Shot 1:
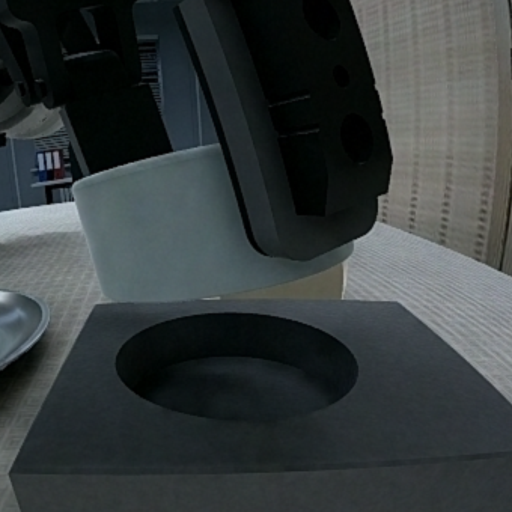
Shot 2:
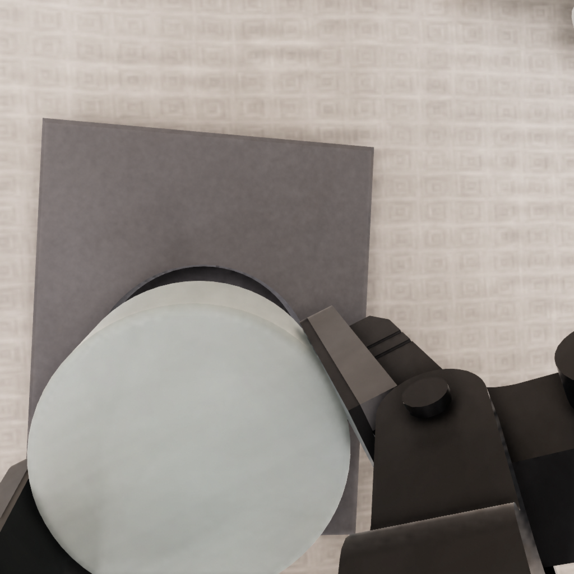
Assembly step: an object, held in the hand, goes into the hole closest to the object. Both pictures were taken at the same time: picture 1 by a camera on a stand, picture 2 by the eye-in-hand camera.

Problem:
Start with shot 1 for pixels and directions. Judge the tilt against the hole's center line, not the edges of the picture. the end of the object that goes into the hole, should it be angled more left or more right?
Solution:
left

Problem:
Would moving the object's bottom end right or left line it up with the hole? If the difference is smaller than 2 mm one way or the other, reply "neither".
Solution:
Right

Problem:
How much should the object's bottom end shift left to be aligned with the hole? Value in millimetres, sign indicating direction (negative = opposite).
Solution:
-3
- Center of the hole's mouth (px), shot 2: (203, 376)
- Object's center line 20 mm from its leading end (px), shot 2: (194, 456)
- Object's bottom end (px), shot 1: (225, 259)
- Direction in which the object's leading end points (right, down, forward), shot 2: [-0.11, -0.18, 0.98]

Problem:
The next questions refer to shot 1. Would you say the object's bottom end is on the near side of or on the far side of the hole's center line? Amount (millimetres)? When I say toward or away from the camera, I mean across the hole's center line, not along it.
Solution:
0 mm
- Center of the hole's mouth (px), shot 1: (237, 353)
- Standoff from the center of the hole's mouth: 21 mm
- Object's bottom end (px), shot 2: (200, 407)
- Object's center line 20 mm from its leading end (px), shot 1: (204, 162)
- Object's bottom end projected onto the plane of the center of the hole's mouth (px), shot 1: (225, 352)
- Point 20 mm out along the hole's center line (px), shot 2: (202, 393)
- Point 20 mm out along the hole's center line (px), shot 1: (238, 264)
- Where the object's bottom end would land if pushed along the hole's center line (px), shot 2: (201, 387)
